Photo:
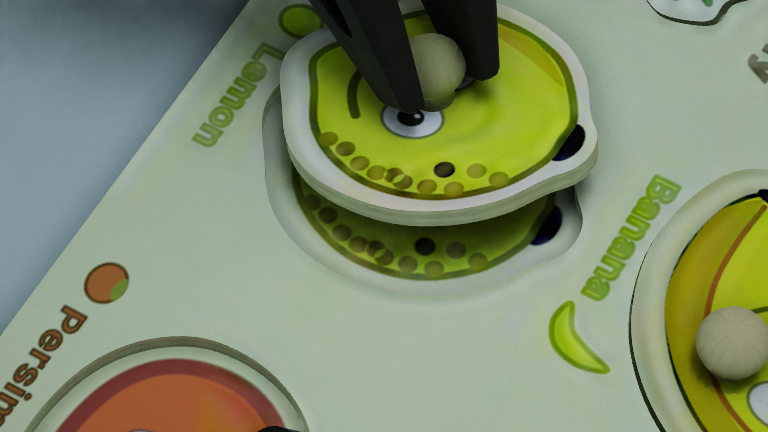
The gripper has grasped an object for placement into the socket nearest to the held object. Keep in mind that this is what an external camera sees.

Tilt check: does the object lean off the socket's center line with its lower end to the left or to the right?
Right

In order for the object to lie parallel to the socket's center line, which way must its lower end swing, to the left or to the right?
Left

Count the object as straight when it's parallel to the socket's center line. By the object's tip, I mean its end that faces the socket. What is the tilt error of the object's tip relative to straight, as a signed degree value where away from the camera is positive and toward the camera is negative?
-10.7°

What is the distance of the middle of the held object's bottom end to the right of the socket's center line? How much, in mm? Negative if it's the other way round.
2.9

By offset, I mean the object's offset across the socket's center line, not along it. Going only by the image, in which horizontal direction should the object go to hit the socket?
Leftward

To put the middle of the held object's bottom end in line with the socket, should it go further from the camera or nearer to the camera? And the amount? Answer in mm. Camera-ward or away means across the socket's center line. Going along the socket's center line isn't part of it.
5.2 mm nearer

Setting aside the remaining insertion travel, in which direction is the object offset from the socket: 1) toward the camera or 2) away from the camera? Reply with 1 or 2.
2
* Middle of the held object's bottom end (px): (436, 115)
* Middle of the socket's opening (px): (419, 165)
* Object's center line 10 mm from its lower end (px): (430, 73)
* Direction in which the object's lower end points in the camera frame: [0.12, 0.66, 0.75]
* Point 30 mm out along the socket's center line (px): (419, 68)
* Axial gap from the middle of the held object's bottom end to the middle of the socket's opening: 7.8 mm
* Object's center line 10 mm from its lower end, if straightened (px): (437, 82)
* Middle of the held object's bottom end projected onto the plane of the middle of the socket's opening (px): (436, 139)
